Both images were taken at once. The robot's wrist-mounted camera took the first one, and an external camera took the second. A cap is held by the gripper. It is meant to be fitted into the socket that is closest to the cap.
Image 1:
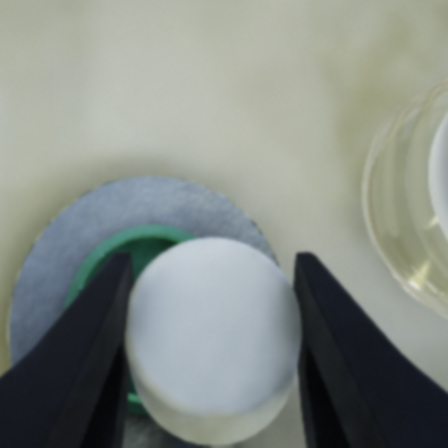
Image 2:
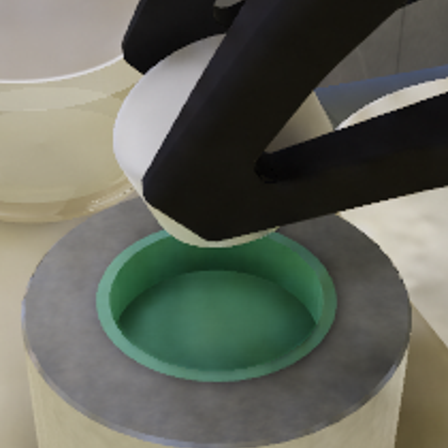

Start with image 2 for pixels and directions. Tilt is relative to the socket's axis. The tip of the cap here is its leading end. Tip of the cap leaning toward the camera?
No
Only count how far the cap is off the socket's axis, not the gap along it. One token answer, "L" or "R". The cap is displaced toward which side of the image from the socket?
R
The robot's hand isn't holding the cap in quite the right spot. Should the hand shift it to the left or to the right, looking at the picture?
It should shift it to the left.
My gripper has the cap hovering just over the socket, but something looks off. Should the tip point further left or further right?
Further left.
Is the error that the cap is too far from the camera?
Yes
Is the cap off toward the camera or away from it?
away
